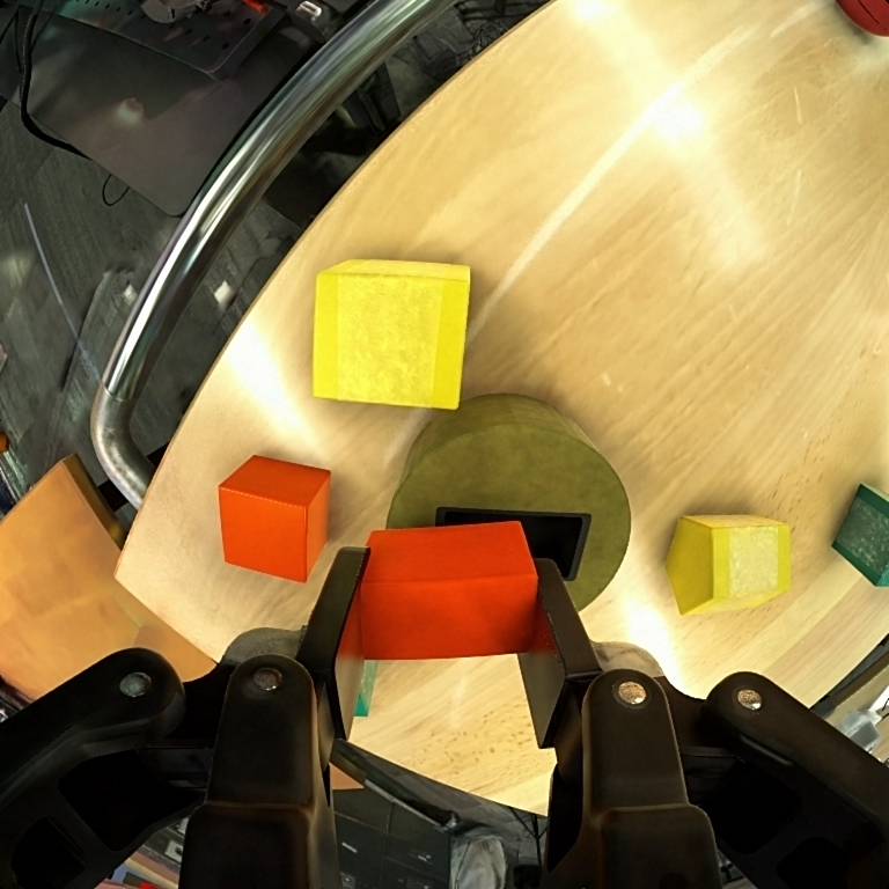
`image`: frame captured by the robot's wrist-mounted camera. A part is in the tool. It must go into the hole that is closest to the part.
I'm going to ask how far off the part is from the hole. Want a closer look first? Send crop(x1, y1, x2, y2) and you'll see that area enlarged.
crop(270, 360, 710, 800)
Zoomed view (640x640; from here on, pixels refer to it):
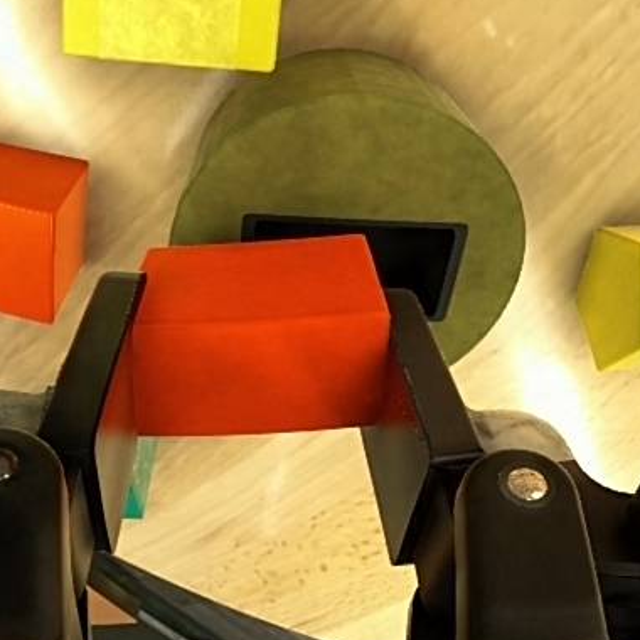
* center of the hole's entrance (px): [351, 272]
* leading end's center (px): [259, 286]
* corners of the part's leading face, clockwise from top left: [146, 245], [364, 230], [365, 322], [162, 334]
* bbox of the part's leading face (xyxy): [146, 230, 365, 334]
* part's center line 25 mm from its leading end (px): [256, 378]
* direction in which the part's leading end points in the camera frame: [0.02, -0.28, 0.96]

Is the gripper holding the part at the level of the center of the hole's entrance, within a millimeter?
no
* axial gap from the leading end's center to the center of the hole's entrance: 12 mm
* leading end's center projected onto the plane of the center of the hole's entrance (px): [260, 252]

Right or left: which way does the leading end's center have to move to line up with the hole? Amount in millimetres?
right, 17 mm

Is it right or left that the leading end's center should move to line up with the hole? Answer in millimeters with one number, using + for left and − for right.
-17

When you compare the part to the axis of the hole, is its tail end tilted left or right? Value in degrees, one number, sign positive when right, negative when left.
1

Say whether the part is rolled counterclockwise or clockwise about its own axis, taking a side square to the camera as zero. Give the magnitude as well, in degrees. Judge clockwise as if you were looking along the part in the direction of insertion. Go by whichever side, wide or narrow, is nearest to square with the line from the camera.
counterclockwise, 6°

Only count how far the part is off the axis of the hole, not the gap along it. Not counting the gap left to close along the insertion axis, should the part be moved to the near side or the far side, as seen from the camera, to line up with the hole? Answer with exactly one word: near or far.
far

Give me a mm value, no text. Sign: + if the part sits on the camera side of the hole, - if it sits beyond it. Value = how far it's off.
6

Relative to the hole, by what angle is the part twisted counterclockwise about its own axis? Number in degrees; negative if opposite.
8

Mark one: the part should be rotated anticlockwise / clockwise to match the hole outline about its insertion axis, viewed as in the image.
clockwise

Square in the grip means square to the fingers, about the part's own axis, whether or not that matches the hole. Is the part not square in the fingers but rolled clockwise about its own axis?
no

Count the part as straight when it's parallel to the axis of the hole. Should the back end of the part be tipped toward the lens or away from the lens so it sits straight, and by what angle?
Away from the lens, 3°

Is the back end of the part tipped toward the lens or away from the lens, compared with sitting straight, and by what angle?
Toward the lens, 3°
